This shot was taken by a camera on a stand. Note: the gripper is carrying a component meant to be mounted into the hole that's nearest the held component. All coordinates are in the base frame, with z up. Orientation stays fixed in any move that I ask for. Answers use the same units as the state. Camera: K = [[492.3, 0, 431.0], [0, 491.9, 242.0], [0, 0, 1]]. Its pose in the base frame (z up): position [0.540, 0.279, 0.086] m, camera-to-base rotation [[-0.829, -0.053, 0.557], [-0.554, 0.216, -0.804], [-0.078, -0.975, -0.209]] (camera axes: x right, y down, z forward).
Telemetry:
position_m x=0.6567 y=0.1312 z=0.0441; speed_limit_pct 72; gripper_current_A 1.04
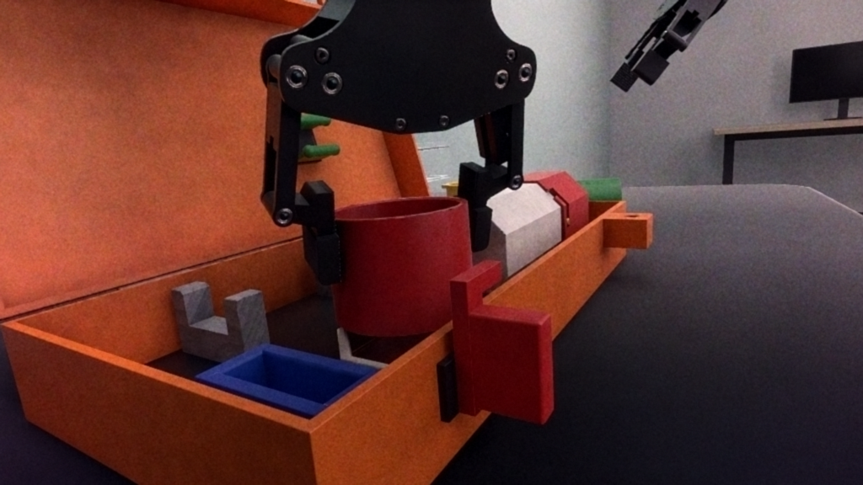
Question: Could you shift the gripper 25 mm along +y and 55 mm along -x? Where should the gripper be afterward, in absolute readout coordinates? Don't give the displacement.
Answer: x=0.6017 y=0.1562 z=0.0441
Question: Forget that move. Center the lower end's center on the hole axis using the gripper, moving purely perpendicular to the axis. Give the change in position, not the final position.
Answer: x=-0.0149 y=0.0071 z=0.0000
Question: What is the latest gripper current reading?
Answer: 1.04 A
